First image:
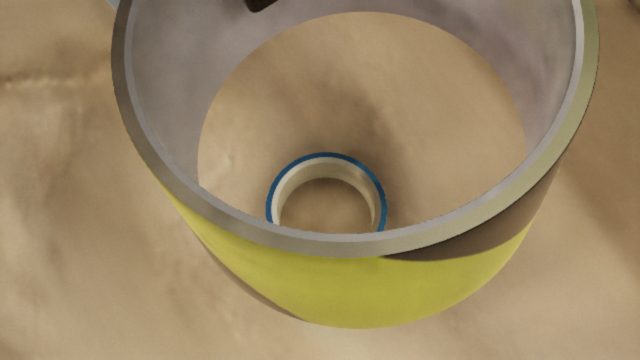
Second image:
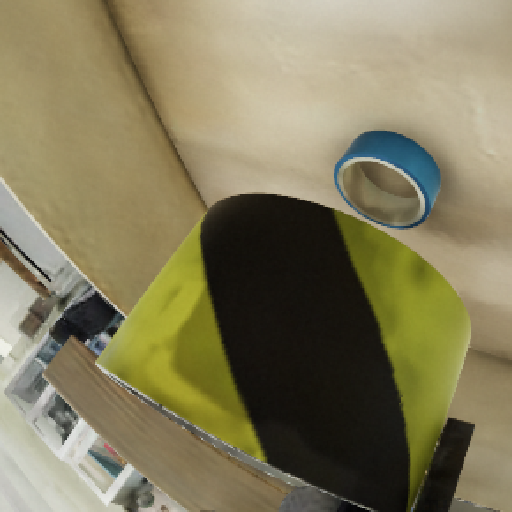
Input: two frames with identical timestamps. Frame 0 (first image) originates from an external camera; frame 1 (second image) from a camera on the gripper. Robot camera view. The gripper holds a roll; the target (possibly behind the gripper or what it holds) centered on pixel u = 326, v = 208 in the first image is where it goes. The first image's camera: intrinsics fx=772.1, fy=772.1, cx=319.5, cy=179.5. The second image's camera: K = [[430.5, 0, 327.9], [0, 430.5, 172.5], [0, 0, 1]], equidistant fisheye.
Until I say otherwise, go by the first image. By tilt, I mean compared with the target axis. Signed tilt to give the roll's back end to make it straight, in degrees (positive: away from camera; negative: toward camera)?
-2.5°
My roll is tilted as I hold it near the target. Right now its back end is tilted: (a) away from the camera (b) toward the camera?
a
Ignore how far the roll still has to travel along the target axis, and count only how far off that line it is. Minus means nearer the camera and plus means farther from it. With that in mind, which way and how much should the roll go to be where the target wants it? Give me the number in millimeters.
-3.6 mm
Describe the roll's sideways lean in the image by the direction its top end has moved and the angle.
Left, 4.9°
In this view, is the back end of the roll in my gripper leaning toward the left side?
Yes
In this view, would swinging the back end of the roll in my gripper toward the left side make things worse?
Yes
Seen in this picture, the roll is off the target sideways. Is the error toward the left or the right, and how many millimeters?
Toward the right, 7.4 mm
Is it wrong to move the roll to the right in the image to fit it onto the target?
Yes
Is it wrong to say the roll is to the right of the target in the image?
No
